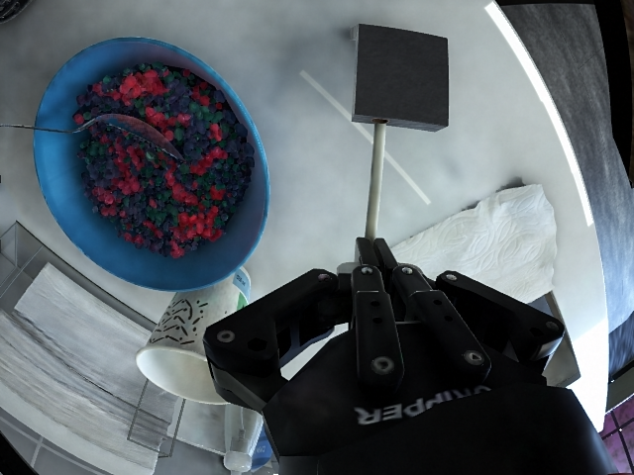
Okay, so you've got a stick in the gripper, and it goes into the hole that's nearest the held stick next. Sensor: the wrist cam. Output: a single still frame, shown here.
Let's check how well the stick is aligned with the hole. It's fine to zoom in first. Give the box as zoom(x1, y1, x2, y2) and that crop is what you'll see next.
zoom(330, 90, 430, 190)
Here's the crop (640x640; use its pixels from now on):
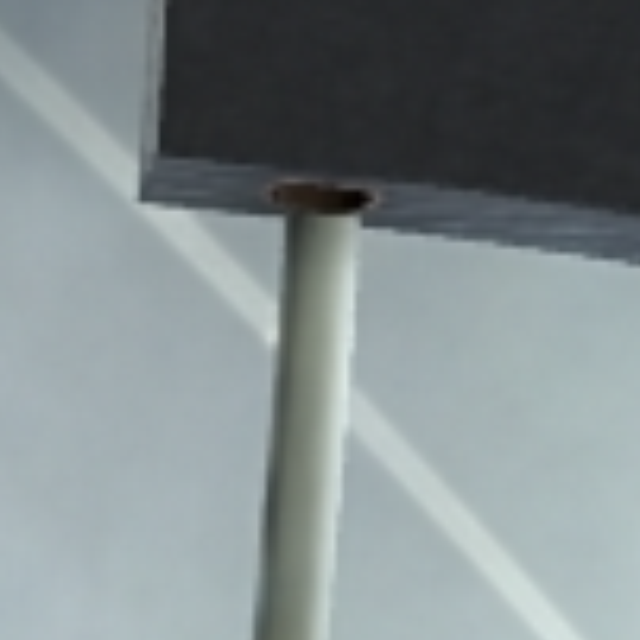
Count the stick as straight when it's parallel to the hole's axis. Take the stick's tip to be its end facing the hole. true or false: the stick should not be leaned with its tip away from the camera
false
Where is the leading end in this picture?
(323, 209)
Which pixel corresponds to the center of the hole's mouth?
(321, 196)
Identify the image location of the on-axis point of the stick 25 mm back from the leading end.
(298, 524)
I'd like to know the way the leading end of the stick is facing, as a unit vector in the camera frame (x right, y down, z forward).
[0.03, -0.92, -0.40]
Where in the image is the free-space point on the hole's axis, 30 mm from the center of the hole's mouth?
(296, 586)
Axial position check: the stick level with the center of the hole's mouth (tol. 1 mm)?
yes
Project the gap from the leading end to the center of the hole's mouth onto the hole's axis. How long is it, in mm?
1 mm
